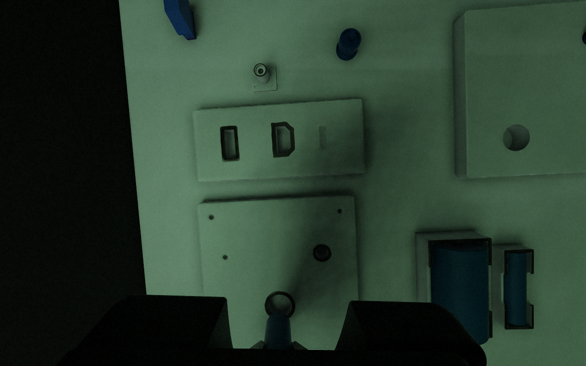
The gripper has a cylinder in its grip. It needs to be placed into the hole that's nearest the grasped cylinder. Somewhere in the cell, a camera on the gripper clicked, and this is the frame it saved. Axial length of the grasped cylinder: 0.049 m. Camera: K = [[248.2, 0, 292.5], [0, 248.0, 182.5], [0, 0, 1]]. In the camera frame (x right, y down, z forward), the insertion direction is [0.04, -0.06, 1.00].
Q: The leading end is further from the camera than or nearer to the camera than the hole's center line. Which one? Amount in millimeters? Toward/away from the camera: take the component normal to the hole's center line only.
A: further, 5.3 mm

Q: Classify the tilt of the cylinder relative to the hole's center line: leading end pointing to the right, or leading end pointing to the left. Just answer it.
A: left

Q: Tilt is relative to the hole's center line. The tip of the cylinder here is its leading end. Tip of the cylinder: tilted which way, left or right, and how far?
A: 4° to the left

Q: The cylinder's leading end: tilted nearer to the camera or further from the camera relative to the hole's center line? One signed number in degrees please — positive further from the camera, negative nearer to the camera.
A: 8

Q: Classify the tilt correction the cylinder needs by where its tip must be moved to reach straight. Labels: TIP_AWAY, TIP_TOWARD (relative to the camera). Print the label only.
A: TIP_TOWARD
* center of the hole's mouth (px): (280, 306)
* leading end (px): (278, 324)
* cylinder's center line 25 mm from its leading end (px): (277, 346)
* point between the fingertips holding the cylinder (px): (276, 348)
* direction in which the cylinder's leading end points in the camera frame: [-0.05, 0.07, 1.00]
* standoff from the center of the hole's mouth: 12.5 mm
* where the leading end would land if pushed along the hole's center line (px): (280, 313)
